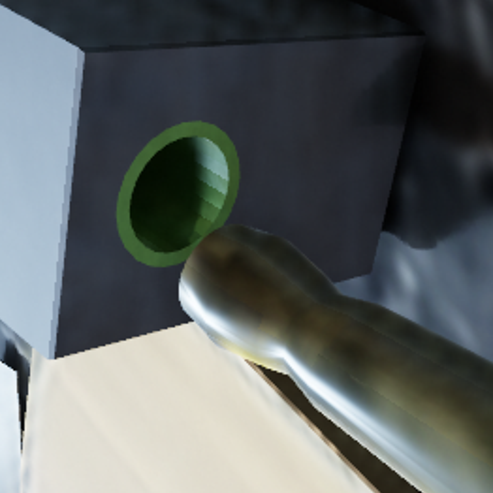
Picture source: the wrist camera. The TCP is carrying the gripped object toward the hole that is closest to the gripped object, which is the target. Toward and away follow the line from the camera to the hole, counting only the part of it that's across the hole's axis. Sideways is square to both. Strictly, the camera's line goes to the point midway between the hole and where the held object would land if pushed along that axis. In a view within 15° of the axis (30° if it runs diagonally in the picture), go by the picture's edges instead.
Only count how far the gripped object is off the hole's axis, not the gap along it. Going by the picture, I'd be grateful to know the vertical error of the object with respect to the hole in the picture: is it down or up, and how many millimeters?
Down, 3.9 mm
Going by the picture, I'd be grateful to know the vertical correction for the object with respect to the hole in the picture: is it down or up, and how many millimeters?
Up, 3.9 mm
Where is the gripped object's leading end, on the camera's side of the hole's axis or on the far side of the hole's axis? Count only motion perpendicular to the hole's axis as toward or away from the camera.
camera's side
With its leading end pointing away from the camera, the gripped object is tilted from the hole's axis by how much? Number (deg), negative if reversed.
-4.0
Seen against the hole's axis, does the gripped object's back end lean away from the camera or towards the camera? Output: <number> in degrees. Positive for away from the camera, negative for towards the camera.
4.0
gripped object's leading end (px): (204, 261)
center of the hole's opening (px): (180, 195)
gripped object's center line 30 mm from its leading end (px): (469, 437)
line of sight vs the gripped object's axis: 52.5°
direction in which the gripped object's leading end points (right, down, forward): [-0.73, -0.44, 0.52]
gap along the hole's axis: 9.9 mm
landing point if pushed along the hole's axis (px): (138, 217)
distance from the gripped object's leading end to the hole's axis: 5.0 mm
